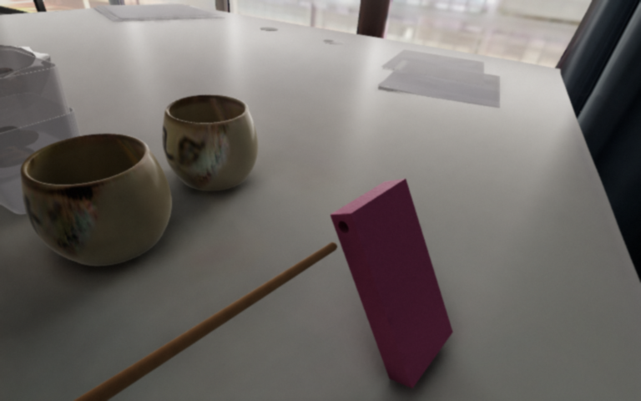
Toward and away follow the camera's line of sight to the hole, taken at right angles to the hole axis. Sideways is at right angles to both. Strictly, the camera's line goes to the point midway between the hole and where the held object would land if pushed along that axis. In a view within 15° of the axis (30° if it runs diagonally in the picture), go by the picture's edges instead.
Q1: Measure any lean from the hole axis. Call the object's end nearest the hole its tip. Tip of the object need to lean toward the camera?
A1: No
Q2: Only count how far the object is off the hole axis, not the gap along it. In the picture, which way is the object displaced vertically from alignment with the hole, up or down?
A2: Down
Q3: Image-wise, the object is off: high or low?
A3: Low
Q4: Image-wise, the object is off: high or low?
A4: Low
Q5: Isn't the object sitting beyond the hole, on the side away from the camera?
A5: Yes
